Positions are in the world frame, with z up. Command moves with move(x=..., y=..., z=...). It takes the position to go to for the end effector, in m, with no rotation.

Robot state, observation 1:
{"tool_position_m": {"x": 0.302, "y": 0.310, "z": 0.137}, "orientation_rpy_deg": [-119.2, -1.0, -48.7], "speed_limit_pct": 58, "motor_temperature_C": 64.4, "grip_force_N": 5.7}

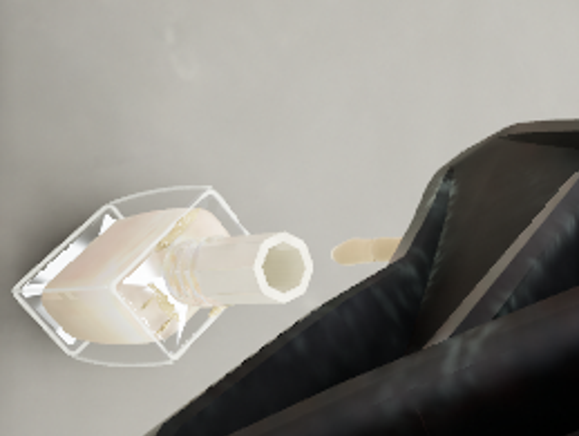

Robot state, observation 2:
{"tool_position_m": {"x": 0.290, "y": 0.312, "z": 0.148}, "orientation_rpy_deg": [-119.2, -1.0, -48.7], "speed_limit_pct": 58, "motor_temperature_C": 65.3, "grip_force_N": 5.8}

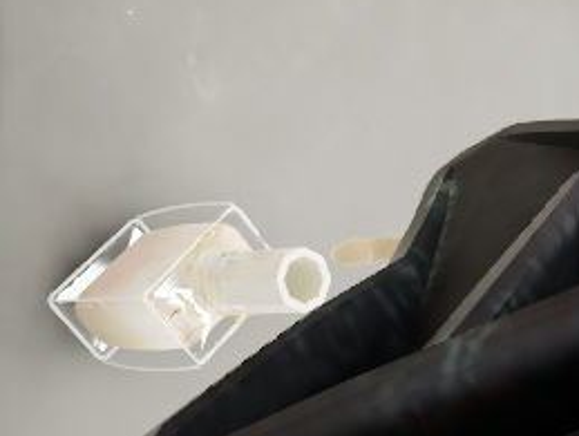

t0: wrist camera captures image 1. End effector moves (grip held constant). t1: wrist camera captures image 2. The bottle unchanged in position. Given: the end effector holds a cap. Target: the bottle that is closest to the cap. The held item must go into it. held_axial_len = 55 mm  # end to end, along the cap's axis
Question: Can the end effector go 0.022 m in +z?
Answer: move(x=0.290, y=0.312, z=0.170)

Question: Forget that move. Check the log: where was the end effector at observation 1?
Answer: {"x": 0.302, "y": 0.310, "z": 0.137}
